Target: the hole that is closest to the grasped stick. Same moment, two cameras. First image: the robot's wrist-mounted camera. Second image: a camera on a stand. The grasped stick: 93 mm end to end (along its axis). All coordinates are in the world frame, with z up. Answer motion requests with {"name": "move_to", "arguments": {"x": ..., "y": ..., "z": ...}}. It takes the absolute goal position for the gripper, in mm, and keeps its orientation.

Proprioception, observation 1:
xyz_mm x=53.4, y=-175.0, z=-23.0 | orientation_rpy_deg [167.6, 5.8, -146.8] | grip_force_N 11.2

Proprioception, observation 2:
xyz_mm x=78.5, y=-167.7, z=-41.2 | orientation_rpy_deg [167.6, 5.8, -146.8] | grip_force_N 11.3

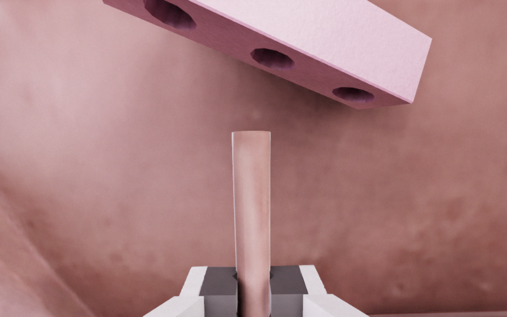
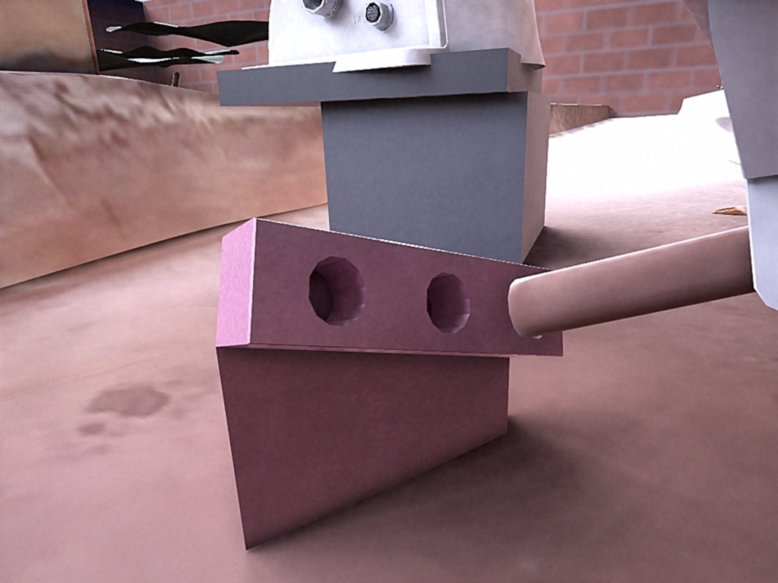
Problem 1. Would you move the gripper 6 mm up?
{"name": "move_to", "arguments": {"x": 78.5, "y": -167.7, "z": -35.2}}
